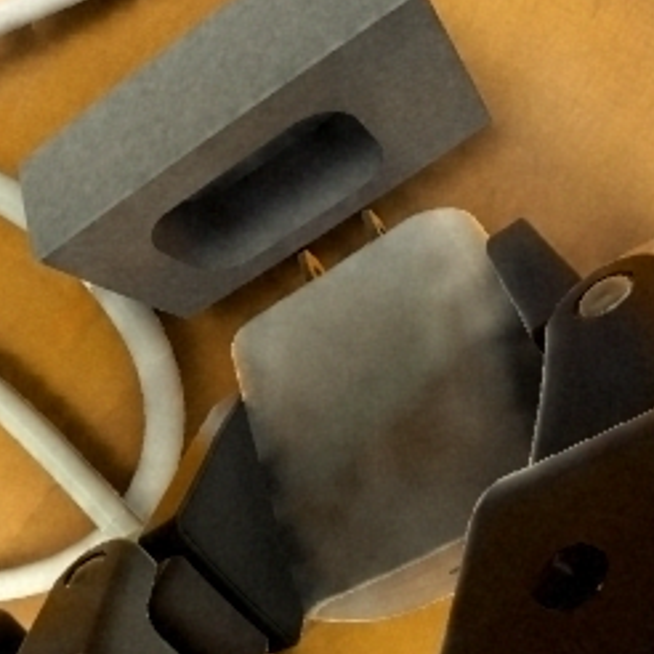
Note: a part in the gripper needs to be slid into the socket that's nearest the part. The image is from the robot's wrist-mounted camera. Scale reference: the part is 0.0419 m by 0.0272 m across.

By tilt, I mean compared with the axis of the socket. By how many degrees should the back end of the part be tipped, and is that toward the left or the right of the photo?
3.5°, toward the right.
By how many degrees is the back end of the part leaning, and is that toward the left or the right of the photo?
3.5°, toward the left.
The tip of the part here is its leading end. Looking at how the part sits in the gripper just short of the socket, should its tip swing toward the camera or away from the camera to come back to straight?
Its tip should swing 14.2° toward the camera.
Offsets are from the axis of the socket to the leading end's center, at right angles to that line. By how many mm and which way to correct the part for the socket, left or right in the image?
8.0 mm left
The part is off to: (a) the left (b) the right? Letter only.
b
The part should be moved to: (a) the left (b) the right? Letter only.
a
